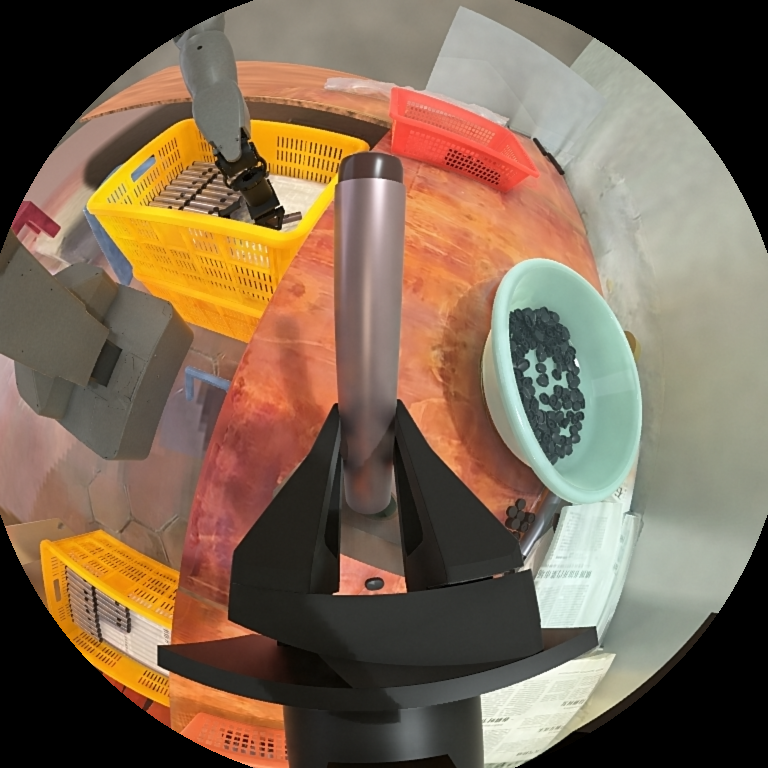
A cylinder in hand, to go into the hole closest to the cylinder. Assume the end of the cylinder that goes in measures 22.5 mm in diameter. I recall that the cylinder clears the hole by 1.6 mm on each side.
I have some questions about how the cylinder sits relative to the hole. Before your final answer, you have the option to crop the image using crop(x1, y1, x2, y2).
crop(260, 360, 510, 610)
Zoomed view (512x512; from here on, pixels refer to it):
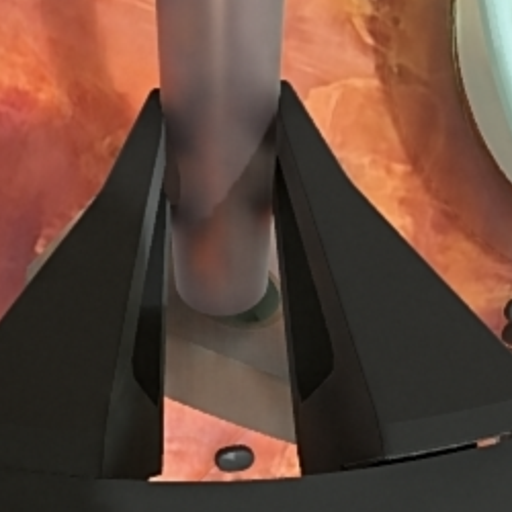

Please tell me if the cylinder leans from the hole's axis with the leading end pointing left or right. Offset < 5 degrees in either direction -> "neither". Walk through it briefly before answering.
Leading end at x=221, y=280
50 mm back along its center line: x=220, y=111
If it were straight, that would be at x=294, y=105
The difference has a component of 63.0 px left
At about 4.97 px/mm, that's 63.0 / 4.97 = 12.7 mm
Its tail end leans asin(12.7 / 50) = 15° that way, so its leading end points right
Final answer: right

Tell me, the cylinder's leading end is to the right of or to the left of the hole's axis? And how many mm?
3.4 mm left

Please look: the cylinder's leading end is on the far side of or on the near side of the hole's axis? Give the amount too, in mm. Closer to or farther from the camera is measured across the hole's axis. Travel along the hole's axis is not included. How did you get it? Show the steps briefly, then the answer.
Leading end at x=221, y=280, hole at x=233, y=287
Gap along the axis ≈ 6.1 mm
Pushed straight in, it lands at x=214, y=296
Its miss has a component of 16.4 px to the near side
Scale that way ≈ 2.45 px/mm
Offset = 16.4 / 2.45 = 6.7 mm
Final answer: 6.7 mm to the near side

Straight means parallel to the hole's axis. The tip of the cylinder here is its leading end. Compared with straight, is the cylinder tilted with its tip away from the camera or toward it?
It's tilted with its tip away from the camera.

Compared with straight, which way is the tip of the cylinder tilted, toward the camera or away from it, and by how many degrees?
Away from the camera, 13°
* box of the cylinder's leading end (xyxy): [175, 247, 267, 315]
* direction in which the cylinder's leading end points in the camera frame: [-0.03, 0.89, 0.45]
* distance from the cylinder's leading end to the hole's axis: 7.5 mm
